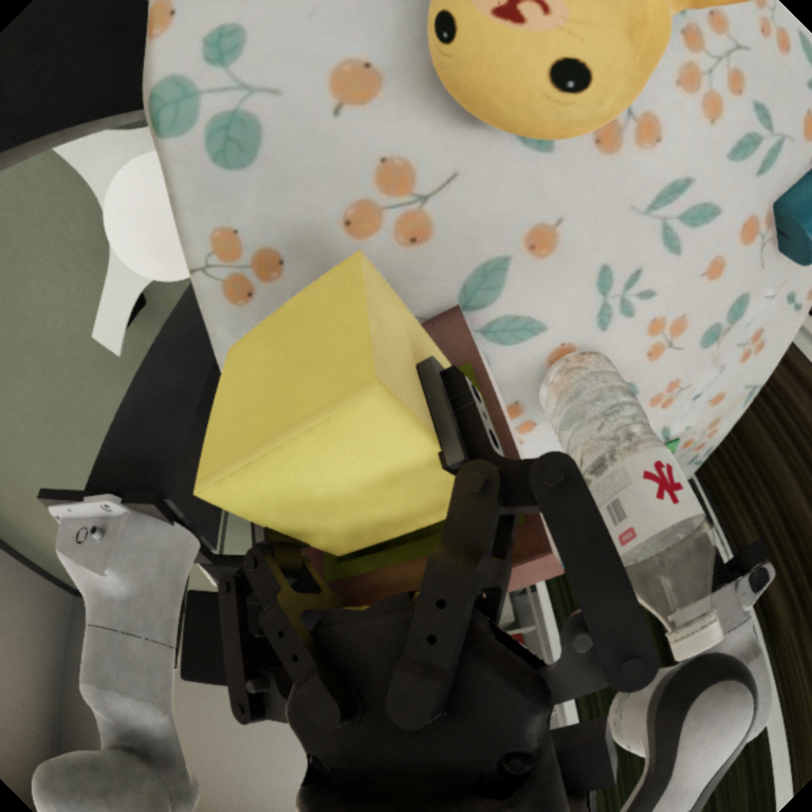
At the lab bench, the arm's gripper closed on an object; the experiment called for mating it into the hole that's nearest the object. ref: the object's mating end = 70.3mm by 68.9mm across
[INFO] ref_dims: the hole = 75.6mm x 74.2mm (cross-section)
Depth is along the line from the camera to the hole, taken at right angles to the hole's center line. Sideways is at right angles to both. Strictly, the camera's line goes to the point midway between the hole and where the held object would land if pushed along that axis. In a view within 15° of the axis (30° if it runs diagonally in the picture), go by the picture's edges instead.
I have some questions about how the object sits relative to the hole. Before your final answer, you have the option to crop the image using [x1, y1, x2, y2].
[200, 250, 670, 720]
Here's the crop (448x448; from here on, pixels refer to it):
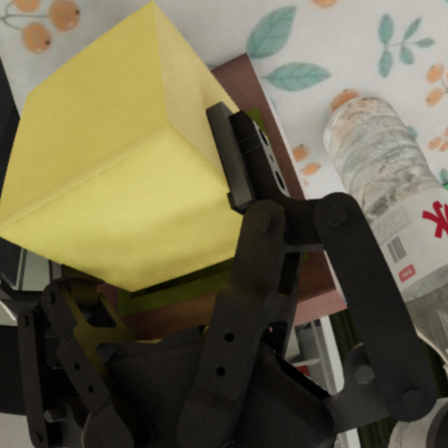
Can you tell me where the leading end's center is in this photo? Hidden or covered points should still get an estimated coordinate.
(188, 199)
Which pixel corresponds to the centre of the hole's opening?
(192, 207)
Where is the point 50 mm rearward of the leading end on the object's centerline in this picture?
(113, 141)
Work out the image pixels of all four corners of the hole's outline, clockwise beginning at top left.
(128, 177), (247, 122), (286, 249), (130, 299)
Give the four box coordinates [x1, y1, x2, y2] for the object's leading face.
[127, 111, 279, 292]
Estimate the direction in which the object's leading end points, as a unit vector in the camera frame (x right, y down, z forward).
[0.53, 0.51, 0.68]
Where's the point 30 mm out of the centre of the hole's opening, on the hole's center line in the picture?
(157, 175)
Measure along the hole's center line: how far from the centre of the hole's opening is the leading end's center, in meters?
0.0107 m
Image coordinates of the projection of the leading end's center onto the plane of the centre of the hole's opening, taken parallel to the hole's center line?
(199, 210)
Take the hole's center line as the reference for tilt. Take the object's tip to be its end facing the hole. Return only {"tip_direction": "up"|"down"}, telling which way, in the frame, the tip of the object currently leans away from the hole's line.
{"tip_direction": "up"}
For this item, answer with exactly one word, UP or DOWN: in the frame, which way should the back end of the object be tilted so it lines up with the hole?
UP
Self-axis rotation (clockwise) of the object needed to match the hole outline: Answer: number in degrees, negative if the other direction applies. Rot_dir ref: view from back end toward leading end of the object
0
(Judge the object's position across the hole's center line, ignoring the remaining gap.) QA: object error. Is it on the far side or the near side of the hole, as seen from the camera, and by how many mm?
Near side, 4.6 mm
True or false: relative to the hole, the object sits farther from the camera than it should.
False
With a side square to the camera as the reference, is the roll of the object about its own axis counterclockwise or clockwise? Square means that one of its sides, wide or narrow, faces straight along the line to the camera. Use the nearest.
Clockwise
